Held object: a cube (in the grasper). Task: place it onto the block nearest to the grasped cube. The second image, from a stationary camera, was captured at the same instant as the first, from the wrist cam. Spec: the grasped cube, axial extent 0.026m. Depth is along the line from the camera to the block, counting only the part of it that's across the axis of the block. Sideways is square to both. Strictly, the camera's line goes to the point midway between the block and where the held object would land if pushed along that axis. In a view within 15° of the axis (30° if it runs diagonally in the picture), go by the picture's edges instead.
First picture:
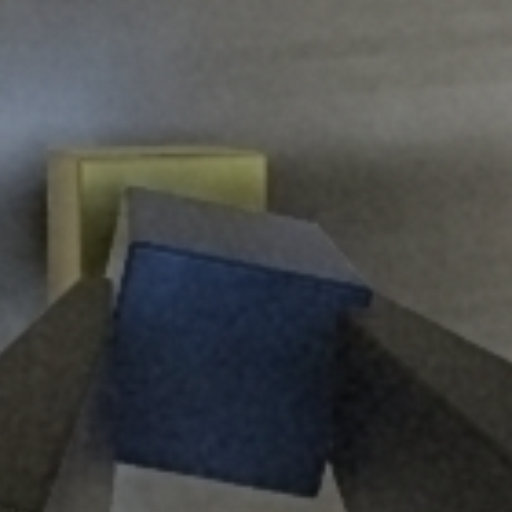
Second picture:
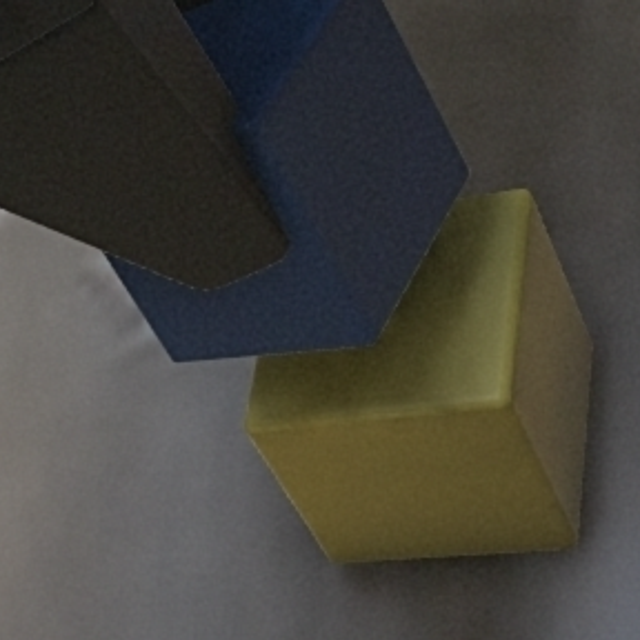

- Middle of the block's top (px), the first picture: (177, 252)
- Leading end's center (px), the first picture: (202, 290)
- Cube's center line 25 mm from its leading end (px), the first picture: (226, 372)
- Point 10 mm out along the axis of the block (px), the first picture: (200, 264)
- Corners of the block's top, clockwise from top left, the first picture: (78, 155), (269, 151), (270, 344), (80, 358)
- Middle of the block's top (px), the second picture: (384, 306)
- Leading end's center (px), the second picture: (321, 271)
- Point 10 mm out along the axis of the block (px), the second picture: (352, 243)
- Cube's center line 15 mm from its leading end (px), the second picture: (253, 152)
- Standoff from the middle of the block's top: 7.7 mm
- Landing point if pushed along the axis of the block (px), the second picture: (347, 318)
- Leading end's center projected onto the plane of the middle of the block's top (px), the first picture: (183, 280)
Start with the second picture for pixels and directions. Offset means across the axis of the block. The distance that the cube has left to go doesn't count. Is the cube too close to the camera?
No.
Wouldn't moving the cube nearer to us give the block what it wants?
Yes
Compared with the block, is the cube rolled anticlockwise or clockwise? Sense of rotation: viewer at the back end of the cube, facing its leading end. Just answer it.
Clockwise
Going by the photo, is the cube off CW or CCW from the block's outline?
It's off 12° CW.
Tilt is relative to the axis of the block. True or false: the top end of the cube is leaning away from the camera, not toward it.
True
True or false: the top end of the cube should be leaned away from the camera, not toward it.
False
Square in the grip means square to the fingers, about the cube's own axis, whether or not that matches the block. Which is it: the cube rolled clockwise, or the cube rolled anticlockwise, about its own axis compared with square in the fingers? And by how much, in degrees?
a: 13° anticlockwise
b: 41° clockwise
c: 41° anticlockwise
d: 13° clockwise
d
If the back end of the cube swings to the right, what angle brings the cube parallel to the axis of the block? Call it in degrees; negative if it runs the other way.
1
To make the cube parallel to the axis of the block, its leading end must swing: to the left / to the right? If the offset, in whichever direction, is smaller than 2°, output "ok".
ok
